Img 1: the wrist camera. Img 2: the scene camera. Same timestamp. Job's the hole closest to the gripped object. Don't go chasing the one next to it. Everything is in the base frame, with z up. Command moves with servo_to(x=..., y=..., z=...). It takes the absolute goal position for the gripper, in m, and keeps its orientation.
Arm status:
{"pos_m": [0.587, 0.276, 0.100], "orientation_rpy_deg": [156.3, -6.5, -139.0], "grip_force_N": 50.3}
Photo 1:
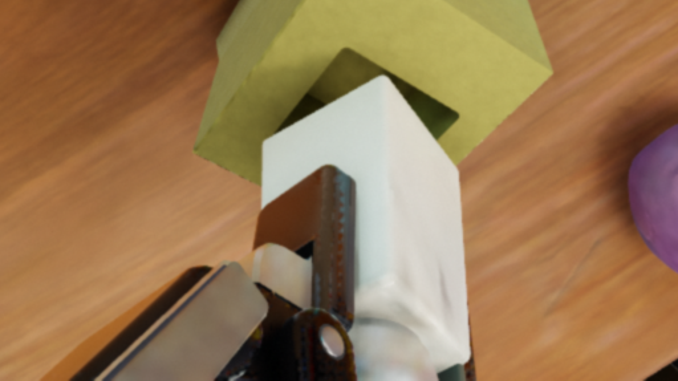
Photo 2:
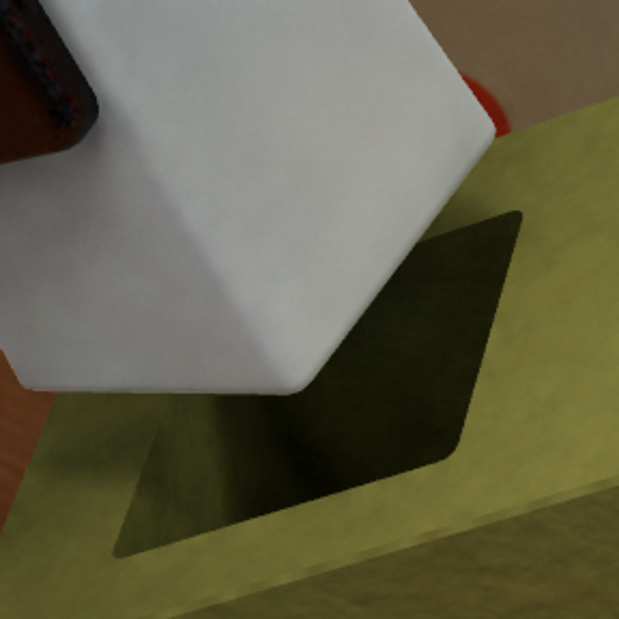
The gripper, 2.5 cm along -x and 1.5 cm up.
servo_to(x=0.562, y=0.276, z=0.115)

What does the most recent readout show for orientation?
[156.3, -6.5, -139.0]
